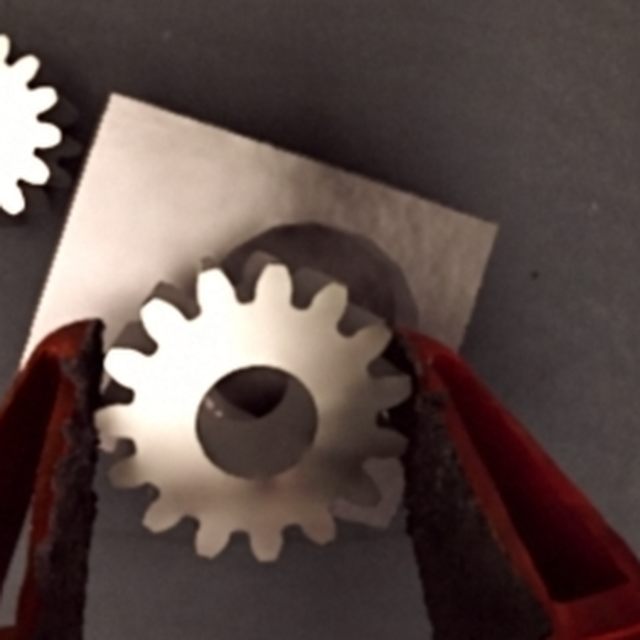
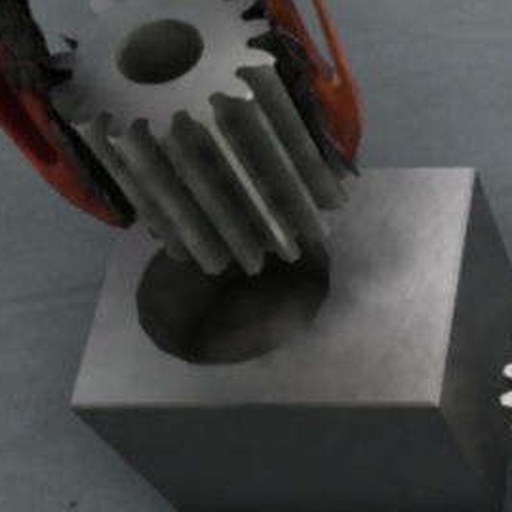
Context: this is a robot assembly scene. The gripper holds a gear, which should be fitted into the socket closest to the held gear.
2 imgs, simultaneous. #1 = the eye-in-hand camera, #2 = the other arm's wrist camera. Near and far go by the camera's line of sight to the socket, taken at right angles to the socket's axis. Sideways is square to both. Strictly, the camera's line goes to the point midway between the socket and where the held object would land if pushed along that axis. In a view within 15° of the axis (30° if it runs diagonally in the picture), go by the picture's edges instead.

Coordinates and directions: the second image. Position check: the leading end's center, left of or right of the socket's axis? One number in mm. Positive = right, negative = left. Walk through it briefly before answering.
Leading end at (250, 196), socket at (233, 285)
Gap along the axis ≈ 12.8 mm
Pushed straight in, it lands at (287, 255)
Its miss has a component of 61.9 px right
Scale that way ≈ 4.58 px/mm
Offset = 61.9 / 4.58 = 13.5 mm
=> 13.5
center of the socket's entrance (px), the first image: (307, 338)
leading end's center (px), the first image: (243, 377)
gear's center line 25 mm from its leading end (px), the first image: (256, 422)
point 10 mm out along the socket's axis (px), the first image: (317, 348)
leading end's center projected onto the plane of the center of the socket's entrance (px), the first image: (238, 361)
